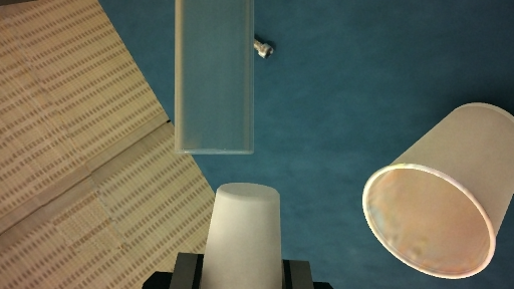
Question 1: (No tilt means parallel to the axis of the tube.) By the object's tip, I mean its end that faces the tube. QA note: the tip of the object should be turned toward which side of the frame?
Left
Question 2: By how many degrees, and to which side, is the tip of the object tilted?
4° to the right
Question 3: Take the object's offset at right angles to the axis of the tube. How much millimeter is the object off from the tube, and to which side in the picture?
9 mm to the right
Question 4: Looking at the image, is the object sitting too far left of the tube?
No
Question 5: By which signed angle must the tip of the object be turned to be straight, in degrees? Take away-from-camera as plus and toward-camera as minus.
+10°
